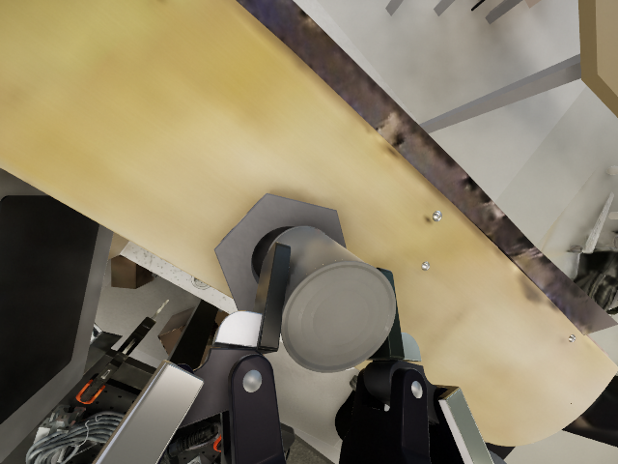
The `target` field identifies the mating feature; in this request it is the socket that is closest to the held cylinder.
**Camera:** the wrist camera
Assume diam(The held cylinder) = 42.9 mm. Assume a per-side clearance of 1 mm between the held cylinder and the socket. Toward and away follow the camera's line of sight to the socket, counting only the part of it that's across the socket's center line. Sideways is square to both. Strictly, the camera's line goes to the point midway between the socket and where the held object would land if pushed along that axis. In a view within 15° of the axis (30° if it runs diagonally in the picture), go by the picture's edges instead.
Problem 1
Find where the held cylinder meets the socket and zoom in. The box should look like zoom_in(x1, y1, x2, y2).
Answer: zoom_in(210, 190, 370, 350)
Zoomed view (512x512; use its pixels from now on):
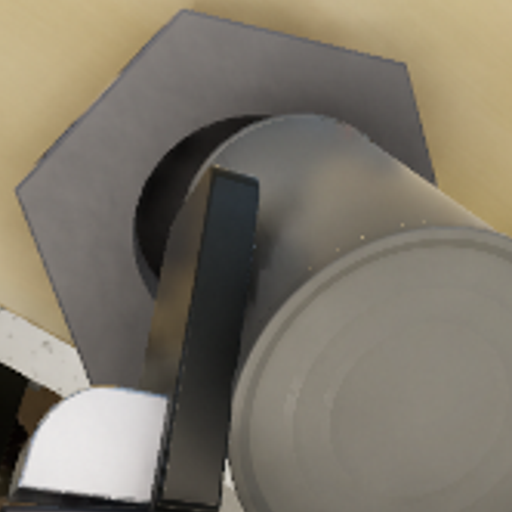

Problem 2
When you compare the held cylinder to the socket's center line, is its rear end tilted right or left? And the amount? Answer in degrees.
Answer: 0 deg

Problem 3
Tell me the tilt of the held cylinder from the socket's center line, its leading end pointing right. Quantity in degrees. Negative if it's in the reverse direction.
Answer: 0

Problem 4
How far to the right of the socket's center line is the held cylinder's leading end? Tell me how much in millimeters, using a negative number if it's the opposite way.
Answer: 7.4

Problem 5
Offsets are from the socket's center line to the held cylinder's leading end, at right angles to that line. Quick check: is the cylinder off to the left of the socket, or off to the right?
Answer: It's off to the right.

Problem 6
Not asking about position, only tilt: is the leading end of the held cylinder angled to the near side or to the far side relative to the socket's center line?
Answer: Near side

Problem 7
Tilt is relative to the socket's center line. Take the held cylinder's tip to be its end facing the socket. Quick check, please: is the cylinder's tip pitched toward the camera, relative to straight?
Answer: Yes
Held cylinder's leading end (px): (295, 226)
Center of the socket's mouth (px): (253, 232)
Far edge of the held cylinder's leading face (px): (344, 314)
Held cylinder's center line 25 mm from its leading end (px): (331, 279)
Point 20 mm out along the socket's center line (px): (269, 267)
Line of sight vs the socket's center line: 18 deg
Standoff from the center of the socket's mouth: 3.6 mm
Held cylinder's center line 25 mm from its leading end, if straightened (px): (325, 271)
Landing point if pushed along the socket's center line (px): (291, 220)
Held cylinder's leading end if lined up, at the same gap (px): (256, 237)
